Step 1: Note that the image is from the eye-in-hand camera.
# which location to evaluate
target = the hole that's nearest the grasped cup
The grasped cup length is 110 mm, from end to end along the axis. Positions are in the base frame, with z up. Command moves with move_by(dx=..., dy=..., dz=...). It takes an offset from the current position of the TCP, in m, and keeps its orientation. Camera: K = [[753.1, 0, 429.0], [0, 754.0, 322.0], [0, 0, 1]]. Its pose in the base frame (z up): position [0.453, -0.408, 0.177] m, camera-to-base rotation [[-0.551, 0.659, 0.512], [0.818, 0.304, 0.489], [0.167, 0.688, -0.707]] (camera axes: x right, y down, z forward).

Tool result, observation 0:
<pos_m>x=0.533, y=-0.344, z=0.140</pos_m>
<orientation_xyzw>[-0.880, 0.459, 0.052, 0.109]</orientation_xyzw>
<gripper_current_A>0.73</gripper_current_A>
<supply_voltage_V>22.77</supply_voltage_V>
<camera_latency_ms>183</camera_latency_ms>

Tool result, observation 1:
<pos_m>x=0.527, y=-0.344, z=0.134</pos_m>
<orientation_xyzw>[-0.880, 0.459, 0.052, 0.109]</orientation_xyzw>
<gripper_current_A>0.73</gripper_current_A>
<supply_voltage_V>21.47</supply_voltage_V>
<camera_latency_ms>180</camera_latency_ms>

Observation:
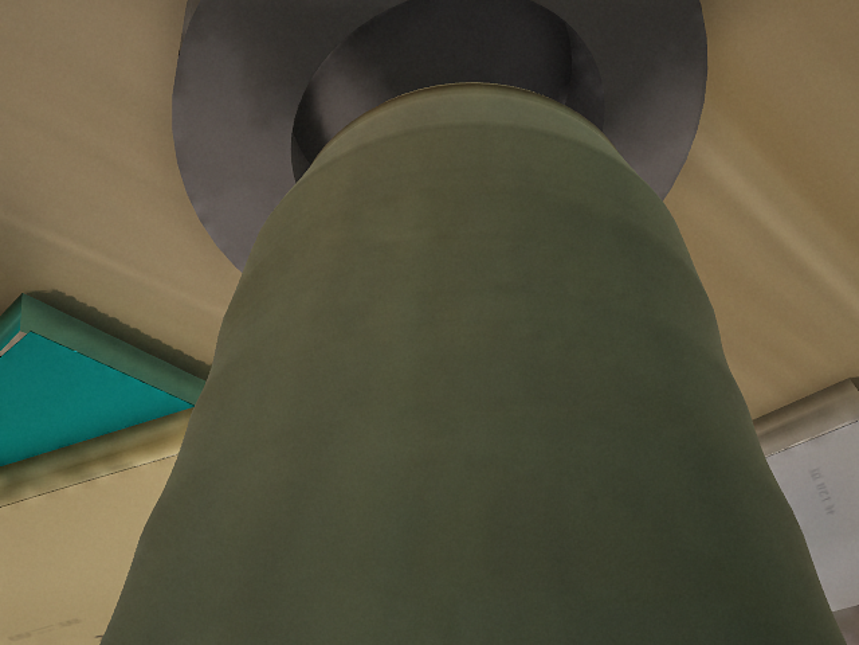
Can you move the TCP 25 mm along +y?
move_by(dx=0.000, dy=0.025, dz=0.000)
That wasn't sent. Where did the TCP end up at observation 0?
x=0.533, y=-0.344, z=0.140
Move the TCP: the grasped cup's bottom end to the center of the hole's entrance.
move_by(dx=0.003, dy=0.008, dz=-0.039)
